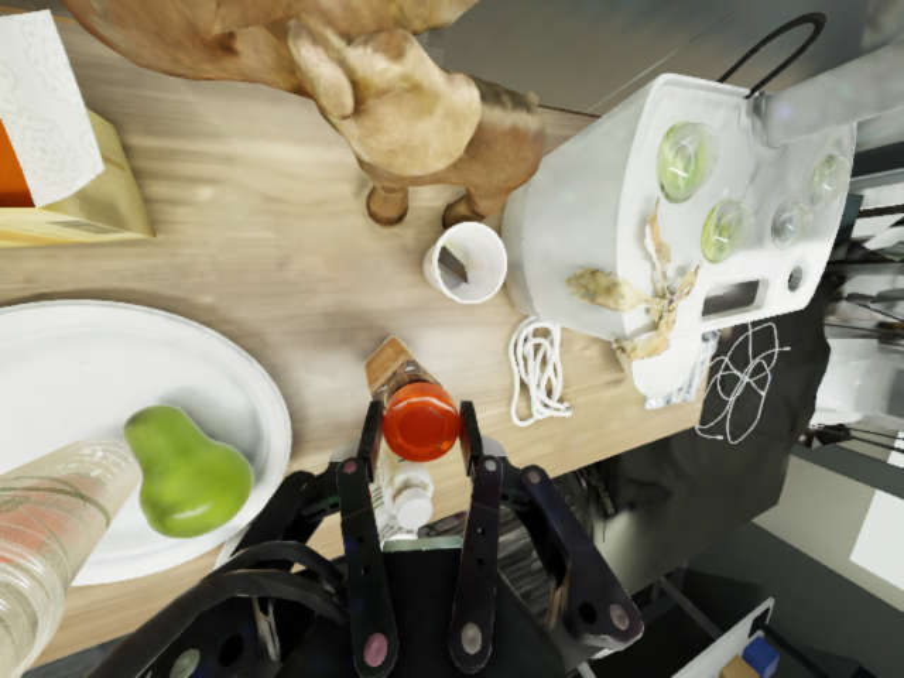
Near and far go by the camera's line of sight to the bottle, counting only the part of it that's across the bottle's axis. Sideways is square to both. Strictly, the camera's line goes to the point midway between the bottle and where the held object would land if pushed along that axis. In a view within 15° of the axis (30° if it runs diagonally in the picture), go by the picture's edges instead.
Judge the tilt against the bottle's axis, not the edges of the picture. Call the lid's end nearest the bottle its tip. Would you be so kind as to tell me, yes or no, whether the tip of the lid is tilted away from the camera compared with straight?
Yes
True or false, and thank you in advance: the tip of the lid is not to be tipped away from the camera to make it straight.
True
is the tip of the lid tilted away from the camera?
yes
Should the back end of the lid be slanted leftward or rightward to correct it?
It should be slanted rightward.
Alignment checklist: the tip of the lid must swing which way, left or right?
left
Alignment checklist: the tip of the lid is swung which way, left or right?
right
